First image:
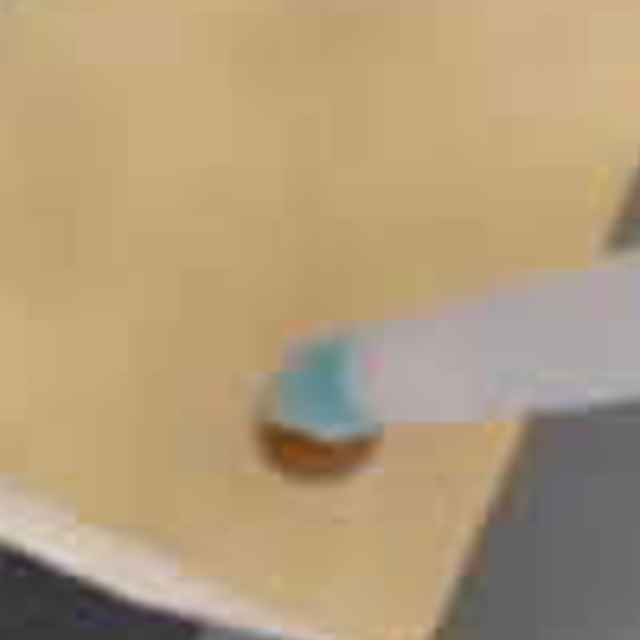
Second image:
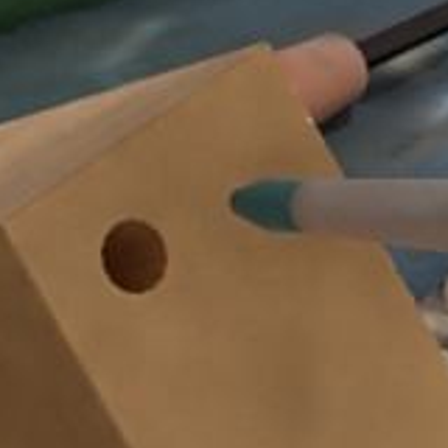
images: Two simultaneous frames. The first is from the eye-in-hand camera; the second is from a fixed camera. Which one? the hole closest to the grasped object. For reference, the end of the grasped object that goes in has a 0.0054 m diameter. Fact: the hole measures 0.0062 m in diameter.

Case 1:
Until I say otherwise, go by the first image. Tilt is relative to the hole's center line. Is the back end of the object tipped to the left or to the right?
right

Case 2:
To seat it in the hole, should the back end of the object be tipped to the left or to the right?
left

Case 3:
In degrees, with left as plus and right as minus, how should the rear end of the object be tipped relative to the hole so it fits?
+8°

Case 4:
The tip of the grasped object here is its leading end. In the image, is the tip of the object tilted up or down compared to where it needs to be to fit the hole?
down

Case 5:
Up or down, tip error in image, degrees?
Down 5°

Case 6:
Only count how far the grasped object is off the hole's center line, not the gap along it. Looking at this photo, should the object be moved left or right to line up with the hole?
It should be moved right.

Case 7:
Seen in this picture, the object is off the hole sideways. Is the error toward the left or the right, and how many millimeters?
Toward the left, 5 mm

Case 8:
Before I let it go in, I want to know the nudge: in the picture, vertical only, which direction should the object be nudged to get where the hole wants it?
Down

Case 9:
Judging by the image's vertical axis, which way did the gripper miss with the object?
Up

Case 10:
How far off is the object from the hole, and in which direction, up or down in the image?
1 mm up
